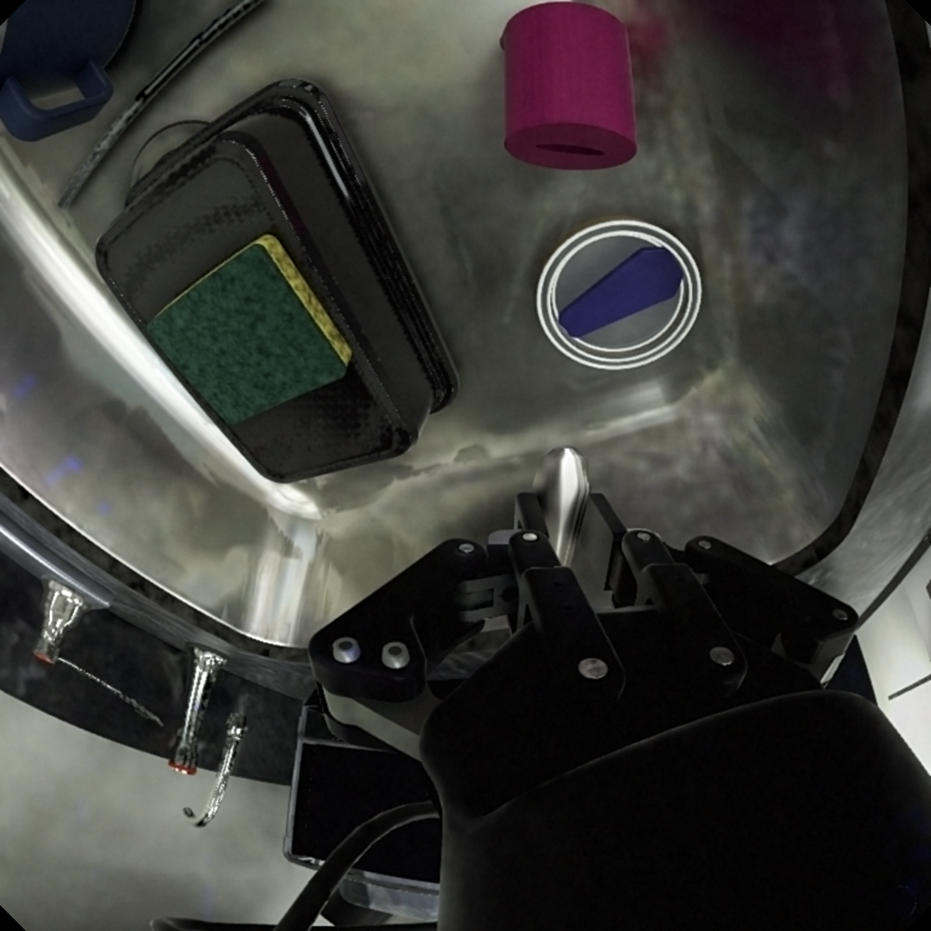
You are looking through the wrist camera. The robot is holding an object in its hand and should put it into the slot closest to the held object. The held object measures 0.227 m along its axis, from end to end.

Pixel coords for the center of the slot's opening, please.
(570, 149)
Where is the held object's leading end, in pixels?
(566, 446)
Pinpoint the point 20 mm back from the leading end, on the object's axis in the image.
(560, 497)
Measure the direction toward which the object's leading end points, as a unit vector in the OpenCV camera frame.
[0.04, -0.95, -0.30]
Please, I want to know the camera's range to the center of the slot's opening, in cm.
16.4 cm
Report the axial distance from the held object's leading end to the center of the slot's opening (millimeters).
107
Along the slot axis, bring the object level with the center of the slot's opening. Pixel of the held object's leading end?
(577, 154)
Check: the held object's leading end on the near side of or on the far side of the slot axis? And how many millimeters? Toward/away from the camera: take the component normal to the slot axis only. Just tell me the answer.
5 mm to the far side
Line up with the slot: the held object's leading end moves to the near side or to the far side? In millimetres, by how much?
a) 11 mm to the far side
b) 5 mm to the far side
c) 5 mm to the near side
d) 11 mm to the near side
c
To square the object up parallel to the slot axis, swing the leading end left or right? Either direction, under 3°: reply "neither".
neither
